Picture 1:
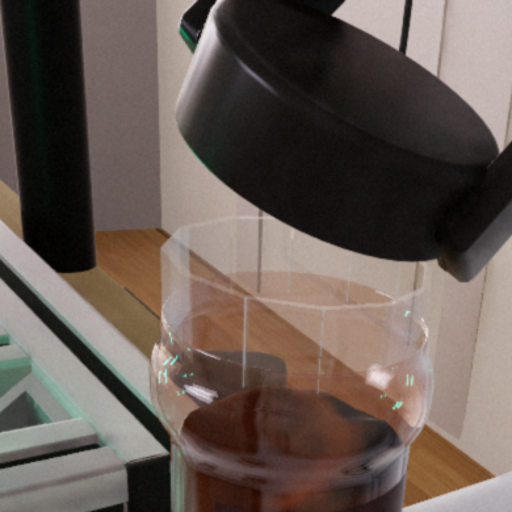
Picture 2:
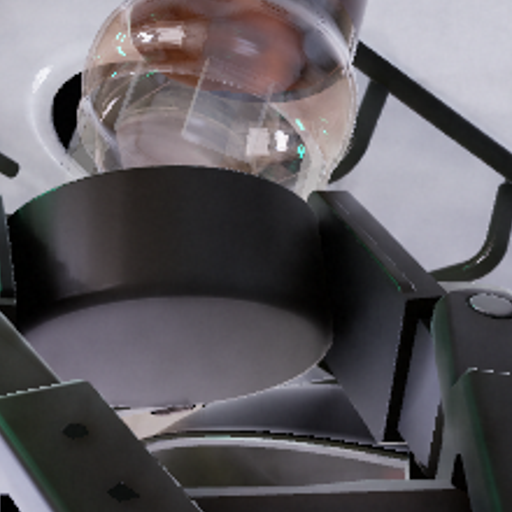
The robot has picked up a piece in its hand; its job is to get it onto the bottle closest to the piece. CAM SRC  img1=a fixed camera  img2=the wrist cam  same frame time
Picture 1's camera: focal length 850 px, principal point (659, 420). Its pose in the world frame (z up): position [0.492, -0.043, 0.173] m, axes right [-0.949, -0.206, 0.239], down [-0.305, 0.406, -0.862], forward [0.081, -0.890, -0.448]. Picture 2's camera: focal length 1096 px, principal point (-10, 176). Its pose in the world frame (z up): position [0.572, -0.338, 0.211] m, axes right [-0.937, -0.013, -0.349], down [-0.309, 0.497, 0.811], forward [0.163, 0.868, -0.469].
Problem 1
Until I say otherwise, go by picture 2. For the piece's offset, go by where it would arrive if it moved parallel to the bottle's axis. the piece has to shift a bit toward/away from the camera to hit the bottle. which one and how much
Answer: away, 9.1 mm
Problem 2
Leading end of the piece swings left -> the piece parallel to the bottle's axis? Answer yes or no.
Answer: no
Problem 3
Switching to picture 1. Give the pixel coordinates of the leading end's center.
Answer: (329, 173)
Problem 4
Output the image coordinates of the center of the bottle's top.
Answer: (306, 258)
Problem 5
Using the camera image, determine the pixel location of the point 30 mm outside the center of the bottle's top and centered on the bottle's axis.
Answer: (316, 80)
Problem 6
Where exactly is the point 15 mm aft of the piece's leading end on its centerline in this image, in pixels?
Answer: (362, 99)
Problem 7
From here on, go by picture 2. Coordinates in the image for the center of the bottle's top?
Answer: (179, 206)
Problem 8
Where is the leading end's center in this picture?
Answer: (154, 244)
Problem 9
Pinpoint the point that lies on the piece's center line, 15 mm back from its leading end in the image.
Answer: (161, 333)
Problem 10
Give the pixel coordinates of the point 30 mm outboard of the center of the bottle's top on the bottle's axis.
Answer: (128, 364)
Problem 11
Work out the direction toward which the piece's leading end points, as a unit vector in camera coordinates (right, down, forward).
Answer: [0.00, -0.87, 0.50]
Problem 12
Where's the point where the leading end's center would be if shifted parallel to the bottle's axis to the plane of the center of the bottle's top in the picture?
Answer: (176, 176)
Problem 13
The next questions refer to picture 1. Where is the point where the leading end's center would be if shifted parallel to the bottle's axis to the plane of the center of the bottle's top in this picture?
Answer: (324, 243)
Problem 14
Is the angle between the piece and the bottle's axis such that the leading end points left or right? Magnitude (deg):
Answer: left, 17°
